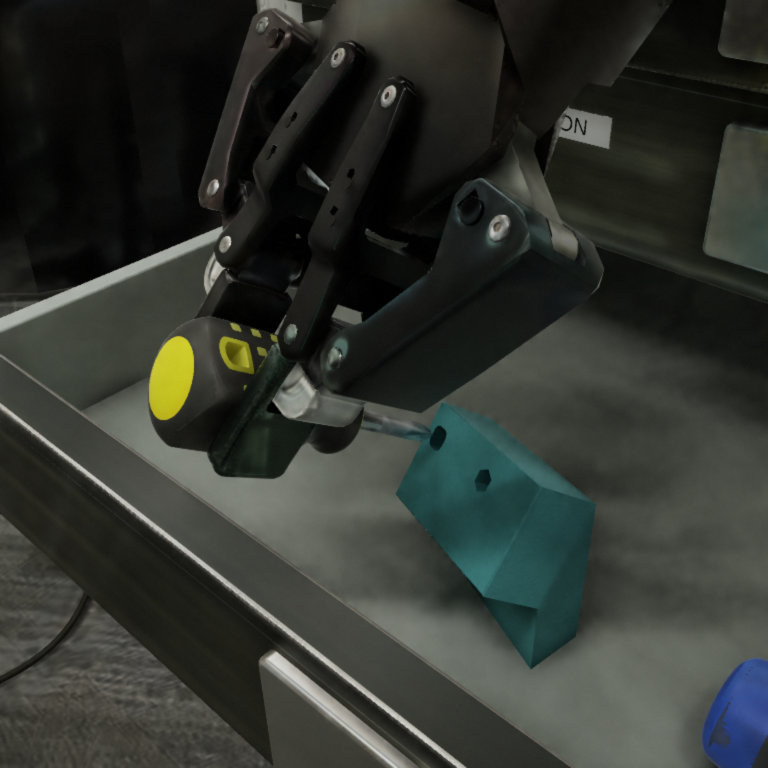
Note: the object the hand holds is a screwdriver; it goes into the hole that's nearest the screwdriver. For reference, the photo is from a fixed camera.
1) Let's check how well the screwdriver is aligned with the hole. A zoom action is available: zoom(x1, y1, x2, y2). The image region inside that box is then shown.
zoom(340, 390, 480, 530)
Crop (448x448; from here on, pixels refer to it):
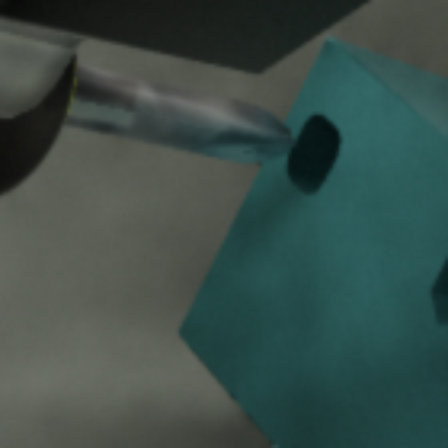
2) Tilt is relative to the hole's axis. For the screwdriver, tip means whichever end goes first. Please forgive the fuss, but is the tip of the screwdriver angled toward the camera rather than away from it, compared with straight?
No
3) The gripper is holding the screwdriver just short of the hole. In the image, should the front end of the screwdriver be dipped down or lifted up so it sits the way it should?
down
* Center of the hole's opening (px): (313, 153)
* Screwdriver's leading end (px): (287, 142)
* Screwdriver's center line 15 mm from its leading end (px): (183, 119)
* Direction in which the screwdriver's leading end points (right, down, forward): [0.72, 0.19, 0.67]
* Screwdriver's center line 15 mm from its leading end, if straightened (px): (169, 103)
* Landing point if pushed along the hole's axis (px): (310, 150)
